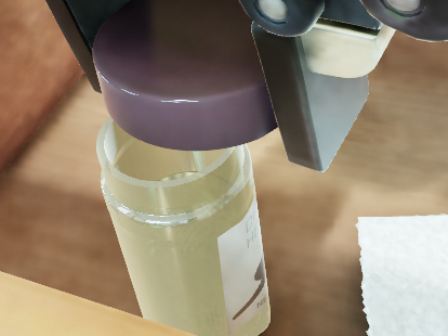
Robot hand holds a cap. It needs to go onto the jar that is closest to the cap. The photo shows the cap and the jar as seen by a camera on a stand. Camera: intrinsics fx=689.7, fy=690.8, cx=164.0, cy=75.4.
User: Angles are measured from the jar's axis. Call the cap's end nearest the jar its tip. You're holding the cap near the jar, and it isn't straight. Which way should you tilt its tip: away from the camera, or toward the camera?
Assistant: away
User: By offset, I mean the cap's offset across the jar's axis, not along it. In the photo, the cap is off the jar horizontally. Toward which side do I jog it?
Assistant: The left side
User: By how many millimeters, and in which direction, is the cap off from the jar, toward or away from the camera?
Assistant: 24.7 mm toward the camera
